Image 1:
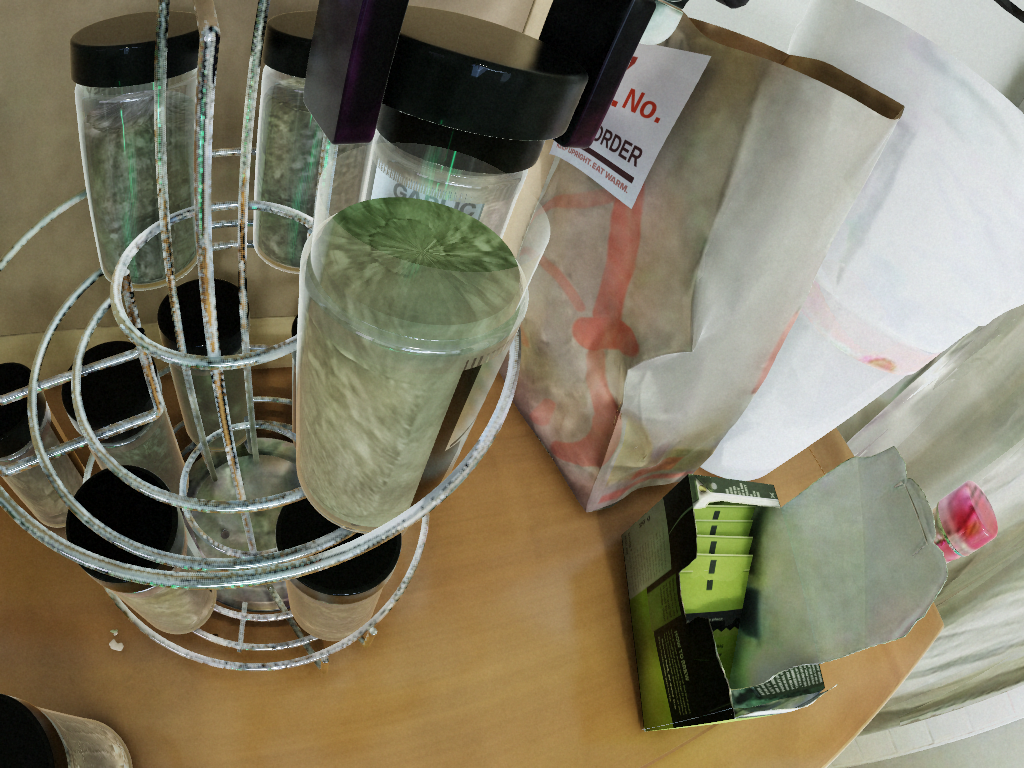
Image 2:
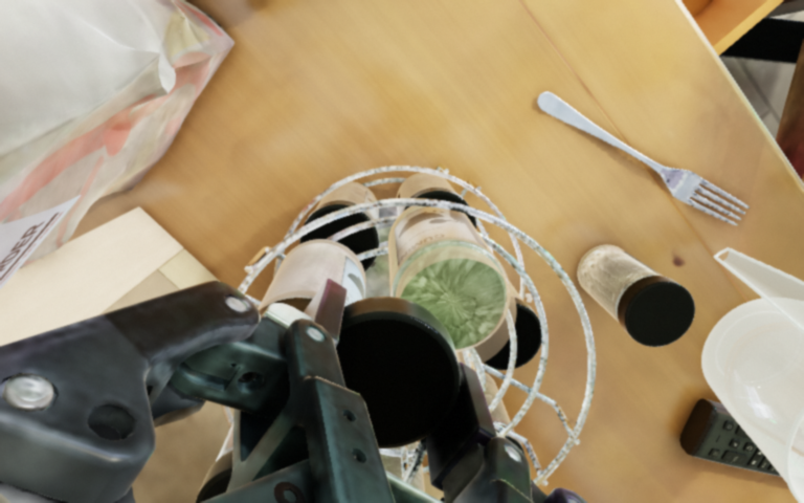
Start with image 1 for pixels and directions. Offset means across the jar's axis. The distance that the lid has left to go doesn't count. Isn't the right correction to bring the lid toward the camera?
Yes
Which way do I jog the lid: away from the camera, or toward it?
toward
